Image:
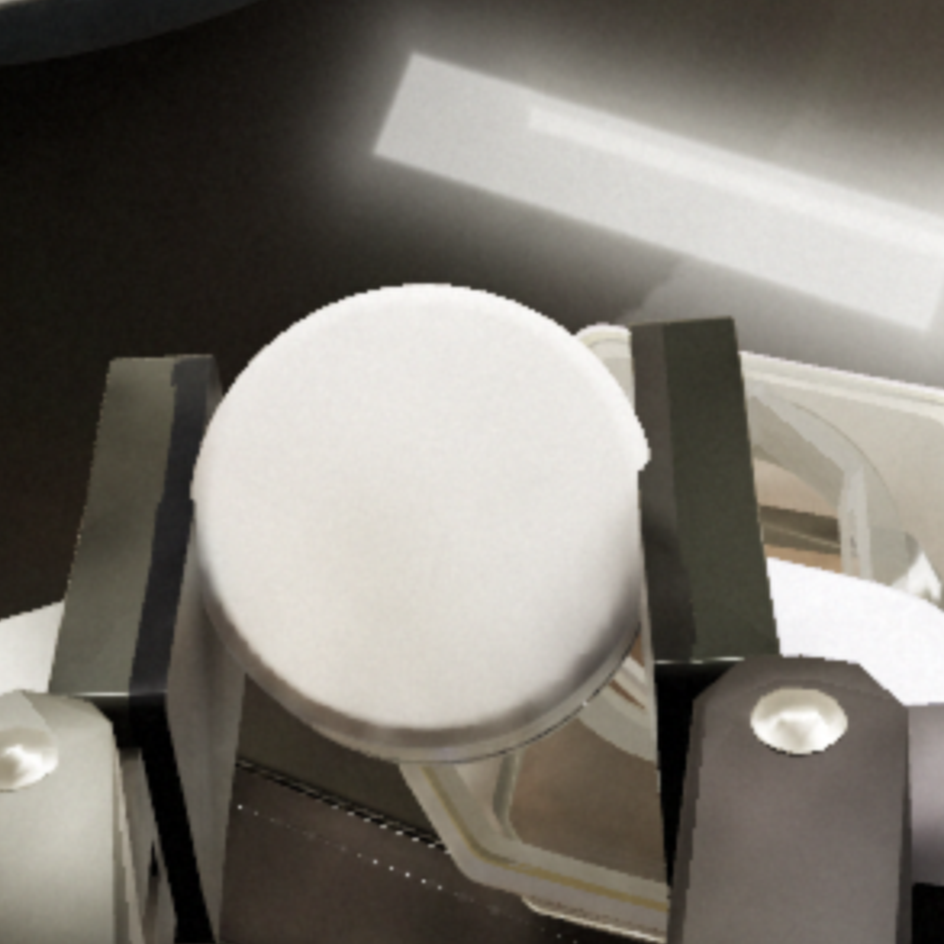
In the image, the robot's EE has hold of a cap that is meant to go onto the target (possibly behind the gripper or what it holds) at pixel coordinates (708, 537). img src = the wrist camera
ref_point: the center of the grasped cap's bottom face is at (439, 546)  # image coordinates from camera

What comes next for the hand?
Swing the cap's tail end 4° left and 5° up in the image, pivoting on its lower end. Move the cap 19 mm right and 3 mm up in the image. Then guide it straight on.
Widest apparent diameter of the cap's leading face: 438 px
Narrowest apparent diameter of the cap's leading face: 427 px
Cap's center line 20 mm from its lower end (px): (420, 519)
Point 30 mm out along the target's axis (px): (699, 458)
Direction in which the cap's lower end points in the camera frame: [0.08, 0.16, 0.98]

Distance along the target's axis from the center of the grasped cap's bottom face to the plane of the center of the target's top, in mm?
Unclear when looking along the axis: probably 6 to 25 mm. A side view would help.
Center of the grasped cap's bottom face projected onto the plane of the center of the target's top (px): (463, 578)
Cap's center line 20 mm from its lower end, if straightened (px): (400, 494)
